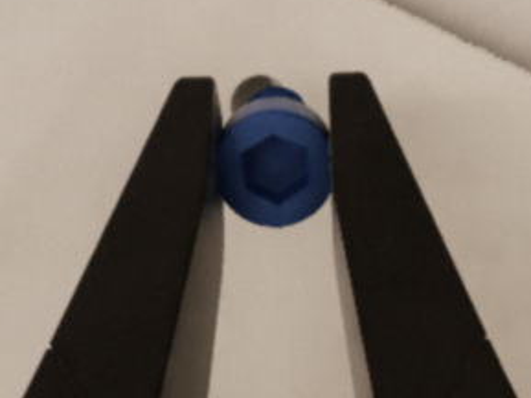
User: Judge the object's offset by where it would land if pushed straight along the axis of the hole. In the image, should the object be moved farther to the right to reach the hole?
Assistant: Yes
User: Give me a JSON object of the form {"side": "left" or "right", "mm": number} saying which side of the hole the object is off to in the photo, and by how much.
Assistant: {"side": "left", "mm": 3.3}
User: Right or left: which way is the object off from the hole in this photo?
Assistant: It's off to the left.
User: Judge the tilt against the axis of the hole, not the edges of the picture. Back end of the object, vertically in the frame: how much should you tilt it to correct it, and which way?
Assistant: 4.2°, up
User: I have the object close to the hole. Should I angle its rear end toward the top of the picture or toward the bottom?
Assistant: Top
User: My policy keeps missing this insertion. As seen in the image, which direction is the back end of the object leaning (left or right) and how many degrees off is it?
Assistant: Left, 9.4 degrees
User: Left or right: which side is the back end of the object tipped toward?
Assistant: Left
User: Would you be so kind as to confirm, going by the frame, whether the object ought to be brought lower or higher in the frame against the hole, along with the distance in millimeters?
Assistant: Lower, 2.4 mm
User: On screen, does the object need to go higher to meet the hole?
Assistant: No
